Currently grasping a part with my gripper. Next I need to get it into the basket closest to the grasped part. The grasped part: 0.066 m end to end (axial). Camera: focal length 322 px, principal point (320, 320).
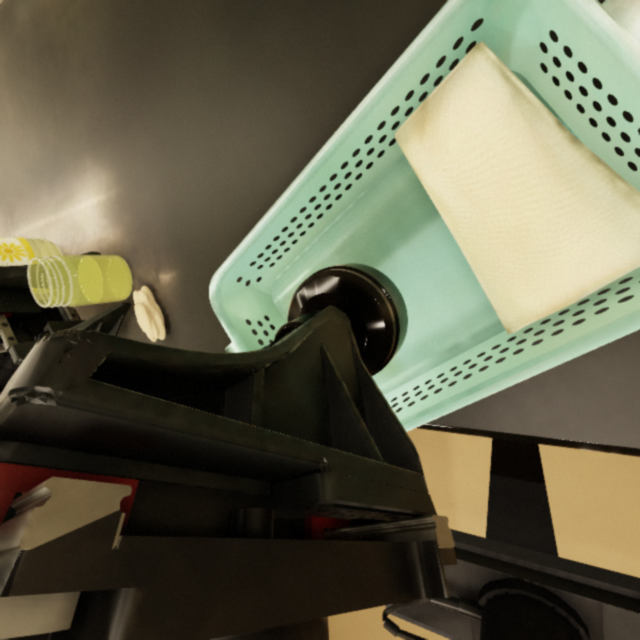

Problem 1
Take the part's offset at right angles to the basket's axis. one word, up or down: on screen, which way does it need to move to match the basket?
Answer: up
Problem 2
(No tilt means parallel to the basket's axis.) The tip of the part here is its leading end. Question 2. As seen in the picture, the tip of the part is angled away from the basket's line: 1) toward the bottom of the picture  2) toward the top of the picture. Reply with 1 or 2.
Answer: 2
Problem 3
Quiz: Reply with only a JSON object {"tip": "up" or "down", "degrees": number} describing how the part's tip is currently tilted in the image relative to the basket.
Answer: {"tip": "up", "degrees": 3.7}
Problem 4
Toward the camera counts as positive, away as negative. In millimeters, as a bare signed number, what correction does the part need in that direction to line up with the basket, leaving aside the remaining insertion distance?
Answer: 21.5
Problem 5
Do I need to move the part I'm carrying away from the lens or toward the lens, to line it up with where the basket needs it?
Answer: I need to move it toward the lens.
